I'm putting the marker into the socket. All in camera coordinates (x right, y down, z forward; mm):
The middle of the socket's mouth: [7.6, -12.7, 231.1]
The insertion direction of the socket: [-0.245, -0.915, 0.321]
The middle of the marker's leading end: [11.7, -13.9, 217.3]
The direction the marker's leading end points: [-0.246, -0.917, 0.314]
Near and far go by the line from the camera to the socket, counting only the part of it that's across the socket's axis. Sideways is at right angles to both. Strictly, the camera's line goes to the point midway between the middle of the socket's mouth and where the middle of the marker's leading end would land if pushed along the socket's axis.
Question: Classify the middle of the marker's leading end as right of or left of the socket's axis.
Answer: Right
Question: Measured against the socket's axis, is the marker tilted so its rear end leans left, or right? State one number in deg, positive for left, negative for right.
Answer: 0
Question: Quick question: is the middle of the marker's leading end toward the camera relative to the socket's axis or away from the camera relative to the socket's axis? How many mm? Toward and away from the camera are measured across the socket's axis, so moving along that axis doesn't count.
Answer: Toward, 12.8 mm
